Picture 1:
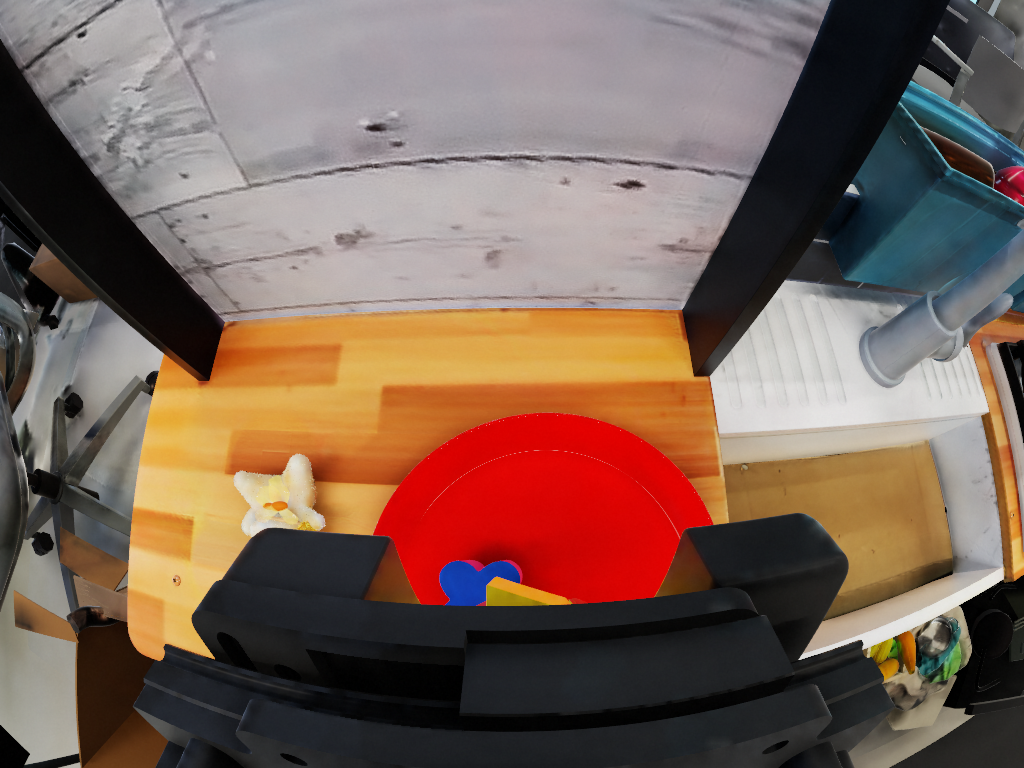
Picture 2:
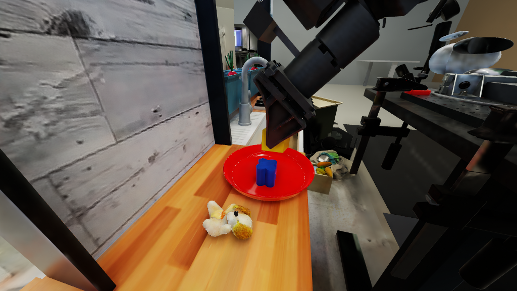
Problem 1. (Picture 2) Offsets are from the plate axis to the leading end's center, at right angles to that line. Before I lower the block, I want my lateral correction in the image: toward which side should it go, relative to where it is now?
The left.

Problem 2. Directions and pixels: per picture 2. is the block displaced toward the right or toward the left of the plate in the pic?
toward the right

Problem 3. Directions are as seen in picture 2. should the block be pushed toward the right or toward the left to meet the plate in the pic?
toward the left

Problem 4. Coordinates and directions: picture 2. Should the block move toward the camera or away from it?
away
